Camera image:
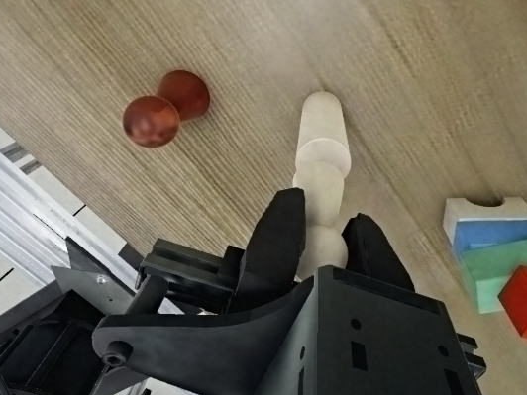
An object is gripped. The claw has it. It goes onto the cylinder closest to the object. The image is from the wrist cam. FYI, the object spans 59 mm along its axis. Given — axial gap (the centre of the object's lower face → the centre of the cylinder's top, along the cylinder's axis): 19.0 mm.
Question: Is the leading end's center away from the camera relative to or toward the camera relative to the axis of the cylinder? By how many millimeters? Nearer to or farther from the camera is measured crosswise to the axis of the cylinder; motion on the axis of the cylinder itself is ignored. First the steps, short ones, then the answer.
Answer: Leading end at [318, 182], cylinder at [323, 164]
Gap along the axis ≈ 19.0 mm
Pushed straight on, it lands at [318, 164]
Its miss has a component of 0.4 px toward the camera
Scale that way ≈ 1.7 px/mm
Offset = 0.4 / 1.7 = 0.2 mm
So: Toward, 0.2 mm
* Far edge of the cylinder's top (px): [323, 188]
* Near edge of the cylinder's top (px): [323, 139]
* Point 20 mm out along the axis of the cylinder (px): [323, 184]
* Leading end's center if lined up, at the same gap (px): [323, 183]
